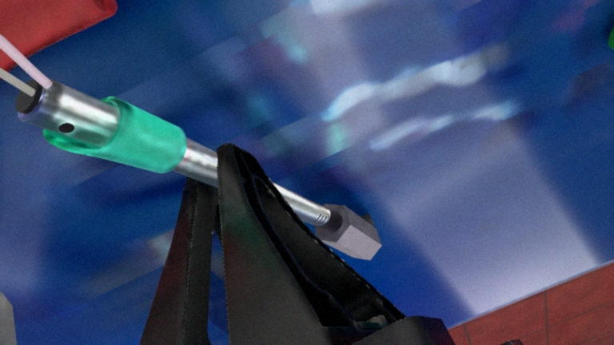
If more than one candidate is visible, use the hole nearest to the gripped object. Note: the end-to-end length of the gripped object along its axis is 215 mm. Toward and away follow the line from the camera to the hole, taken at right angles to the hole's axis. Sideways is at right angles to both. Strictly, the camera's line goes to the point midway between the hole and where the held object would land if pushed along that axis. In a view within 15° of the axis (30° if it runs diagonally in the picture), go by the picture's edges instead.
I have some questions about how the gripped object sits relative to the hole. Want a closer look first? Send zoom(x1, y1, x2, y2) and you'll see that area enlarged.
zoom(270, 170, 370, 270)
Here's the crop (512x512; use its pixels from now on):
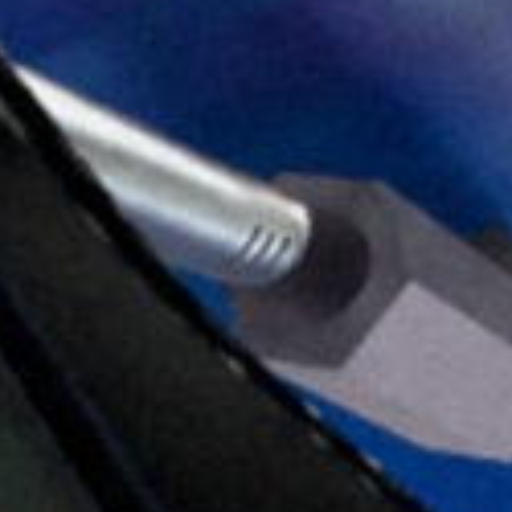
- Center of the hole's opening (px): [310, 268]
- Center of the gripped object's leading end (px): [264, 239]
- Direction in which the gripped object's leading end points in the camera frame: [0.48, 0.27, 0.83]
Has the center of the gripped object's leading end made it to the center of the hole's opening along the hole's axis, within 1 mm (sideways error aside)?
No
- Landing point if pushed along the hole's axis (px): [297, 259]
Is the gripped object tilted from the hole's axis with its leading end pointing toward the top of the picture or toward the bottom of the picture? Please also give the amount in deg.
4 deg up
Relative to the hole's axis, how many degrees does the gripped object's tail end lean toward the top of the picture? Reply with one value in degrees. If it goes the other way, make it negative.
-4
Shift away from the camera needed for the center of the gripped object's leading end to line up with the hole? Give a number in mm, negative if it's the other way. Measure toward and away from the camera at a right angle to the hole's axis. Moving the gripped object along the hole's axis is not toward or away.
-1.7
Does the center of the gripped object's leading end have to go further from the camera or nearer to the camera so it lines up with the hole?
Nearer
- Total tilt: 5 deg
